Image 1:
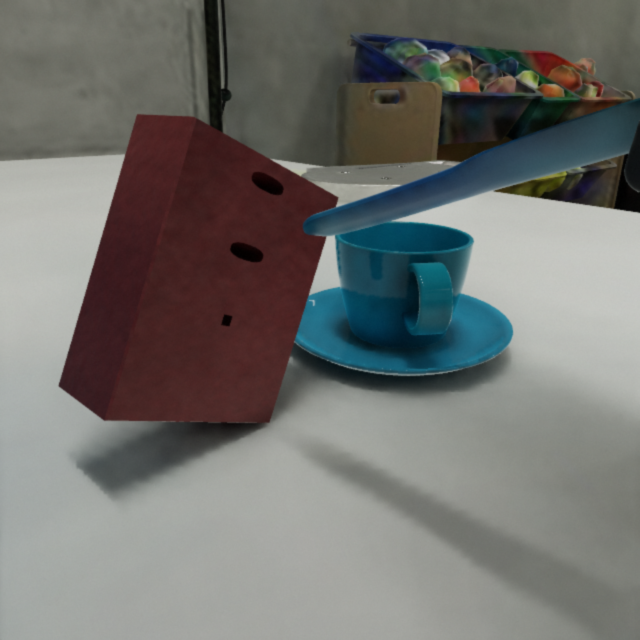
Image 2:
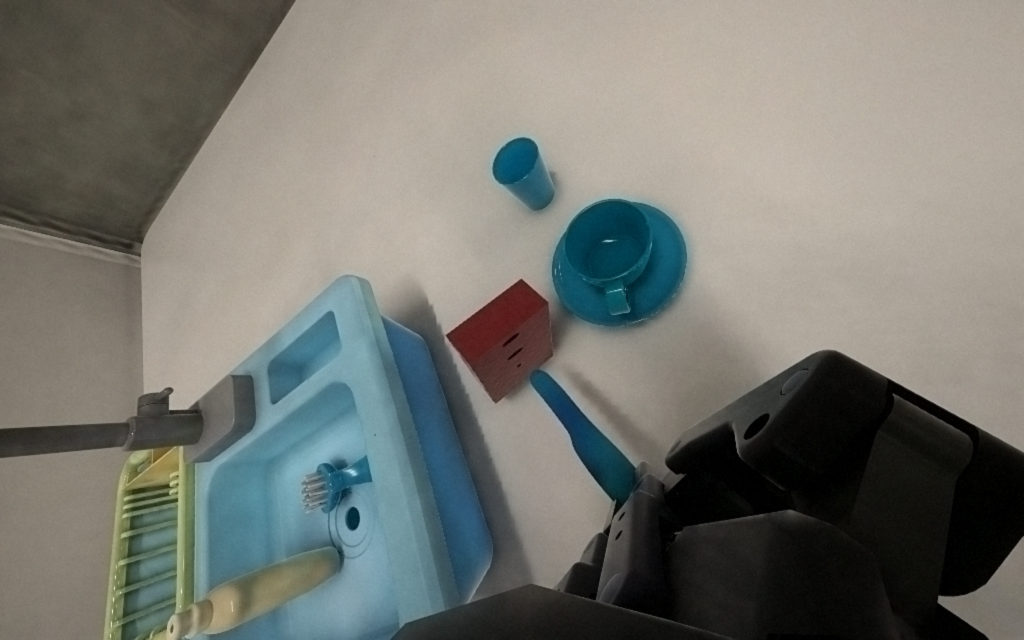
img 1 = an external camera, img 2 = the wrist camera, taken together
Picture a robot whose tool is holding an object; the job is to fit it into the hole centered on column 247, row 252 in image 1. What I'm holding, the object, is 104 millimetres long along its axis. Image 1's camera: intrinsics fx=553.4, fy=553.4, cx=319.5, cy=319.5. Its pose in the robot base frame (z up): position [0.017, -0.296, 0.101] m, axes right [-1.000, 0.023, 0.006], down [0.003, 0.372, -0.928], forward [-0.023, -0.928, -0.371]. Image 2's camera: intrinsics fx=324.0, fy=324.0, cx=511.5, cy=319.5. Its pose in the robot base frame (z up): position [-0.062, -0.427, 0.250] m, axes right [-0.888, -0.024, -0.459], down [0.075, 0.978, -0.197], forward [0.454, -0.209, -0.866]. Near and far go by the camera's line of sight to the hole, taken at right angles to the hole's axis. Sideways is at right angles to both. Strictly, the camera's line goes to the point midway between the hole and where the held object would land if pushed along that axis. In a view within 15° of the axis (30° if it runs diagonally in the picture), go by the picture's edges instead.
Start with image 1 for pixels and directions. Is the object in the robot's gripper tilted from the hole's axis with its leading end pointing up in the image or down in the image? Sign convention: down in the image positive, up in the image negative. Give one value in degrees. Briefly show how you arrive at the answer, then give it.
Leading end at x=307, y=230
50 mm back along its center line: x=487, y=175
If it were straight, that would be at x=486, y=269
The difference has a component of 91.0 px up in the image
At about 5.13 px/mm, that's 91.0 / 5.13 = 17.7 mm
Its back end leans asin(17.7 / 50) = 21° that way, so its leading end points down in the image
Answer: +21
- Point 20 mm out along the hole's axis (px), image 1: x=297, y=266
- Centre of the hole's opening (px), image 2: x=515, y=353
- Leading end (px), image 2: x=533, y=372
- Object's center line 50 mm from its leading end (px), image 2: x=585, y=433
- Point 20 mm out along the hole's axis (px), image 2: x=535, y=375
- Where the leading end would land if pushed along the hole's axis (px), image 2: x=511, y=348
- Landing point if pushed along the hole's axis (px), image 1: x=253, y=219
